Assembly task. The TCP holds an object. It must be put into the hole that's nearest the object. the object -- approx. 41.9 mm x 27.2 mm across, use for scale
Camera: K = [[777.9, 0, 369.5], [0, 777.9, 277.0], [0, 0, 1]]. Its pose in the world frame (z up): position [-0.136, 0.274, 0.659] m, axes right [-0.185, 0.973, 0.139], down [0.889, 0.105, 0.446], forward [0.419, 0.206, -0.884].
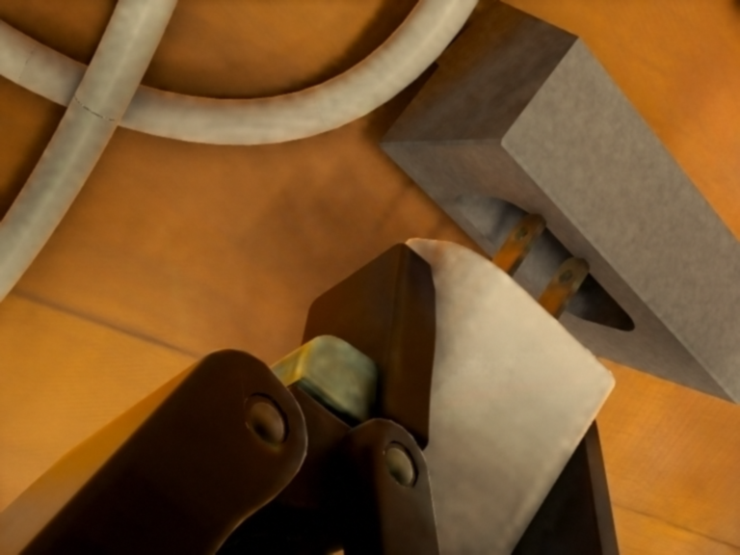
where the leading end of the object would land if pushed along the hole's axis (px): [560, 237]
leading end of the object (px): [559, 238]
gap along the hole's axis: 0 mm
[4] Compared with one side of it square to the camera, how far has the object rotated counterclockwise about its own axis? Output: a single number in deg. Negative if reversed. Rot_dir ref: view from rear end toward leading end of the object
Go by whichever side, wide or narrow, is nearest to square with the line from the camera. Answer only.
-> -34
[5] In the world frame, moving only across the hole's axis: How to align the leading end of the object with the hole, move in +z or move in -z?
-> -z
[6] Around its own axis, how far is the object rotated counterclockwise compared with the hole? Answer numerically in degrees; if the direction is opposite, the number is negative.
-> 1
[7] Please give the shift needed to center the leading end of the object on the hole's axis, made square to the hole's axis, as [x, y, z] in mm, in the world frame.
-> [11.4, 5.3, -13.9]
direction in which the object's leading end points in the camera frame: [0.57, -0.80, 0.19]
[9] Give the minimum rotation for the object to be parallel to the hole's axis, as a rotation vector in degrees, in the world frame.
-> [2, 2, -1]
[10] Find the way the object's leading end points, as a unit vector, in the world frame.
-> [-0.74, 0.51, -0.44]
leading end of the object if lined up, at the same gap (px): [543, 264]
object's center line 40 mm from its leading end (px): [435, 426]
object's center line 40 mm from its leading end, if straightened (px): [427, 420]
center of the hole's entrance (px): [543, 264]
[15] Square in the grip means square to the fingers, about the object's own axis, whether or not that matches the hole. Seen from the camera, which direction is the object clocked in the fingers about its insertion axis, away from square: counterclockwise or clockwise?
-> counterclockwise
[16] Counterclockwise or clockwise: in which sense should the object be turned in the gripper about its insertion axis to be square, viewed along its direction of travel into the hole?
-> Clockwise
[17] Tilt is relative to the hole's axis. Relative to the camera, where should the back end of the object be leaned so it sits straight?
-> Away from the camera
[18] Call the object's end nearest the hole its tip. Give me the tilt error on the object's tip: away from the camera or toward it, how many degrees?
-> Away from the camera, 2°
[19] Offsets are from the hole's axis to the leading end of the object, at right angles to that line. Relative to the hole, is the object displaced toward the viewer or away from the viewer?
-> Toward the viewer
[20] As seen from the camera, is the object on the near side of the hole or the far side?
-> near
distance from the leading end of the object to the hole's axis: 19 mm
